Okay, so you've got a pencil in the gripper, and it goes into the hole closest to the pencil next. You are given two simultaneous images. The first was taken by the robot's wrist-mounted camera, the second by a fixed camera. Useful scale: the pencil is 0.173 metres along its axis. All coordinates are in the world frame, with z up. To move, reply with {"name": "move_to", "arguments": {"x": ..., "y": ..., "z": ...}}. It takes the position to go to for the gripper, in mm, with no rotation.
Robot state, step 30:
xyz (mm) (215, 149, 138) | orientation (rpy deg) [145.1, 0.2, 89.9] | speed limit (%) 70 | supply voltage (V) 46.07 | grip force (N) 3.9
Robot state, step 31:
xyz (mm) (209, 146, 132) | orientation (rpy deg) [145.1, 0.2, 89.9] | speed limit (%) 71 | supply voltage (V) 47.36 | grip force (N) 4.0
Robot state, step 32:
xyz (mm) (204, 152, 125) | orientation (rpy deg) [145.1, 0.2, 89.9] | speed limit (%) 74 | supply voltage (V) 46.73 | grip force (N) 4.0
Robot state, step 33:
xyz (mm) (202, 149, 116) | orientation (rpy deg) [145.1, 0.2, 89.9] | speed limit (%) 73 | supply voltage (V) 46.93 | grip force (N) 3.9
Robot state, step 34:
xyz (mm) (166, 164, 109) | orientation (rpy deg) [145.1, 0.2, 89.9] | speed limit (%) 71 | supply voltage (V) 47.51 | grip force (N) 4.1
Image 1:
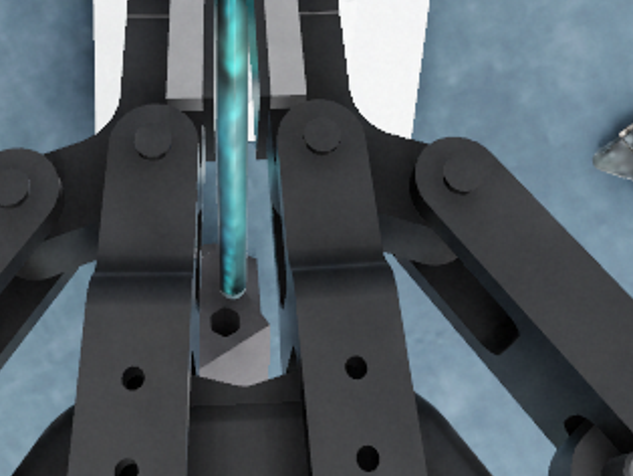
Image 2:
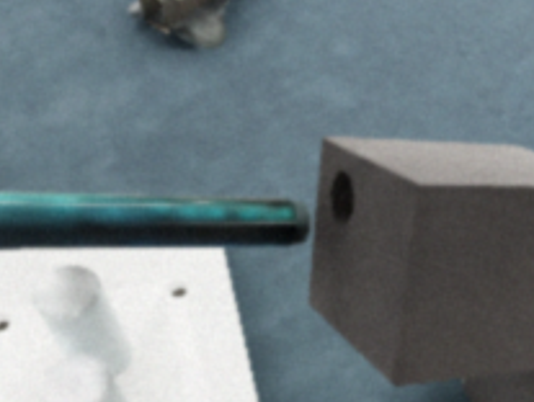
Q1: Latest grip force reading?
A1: 4.1 N
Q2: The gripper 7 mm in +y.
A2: {"name": "move_to", "arguments": {"x": 166, "y": 171, "z": 109}}
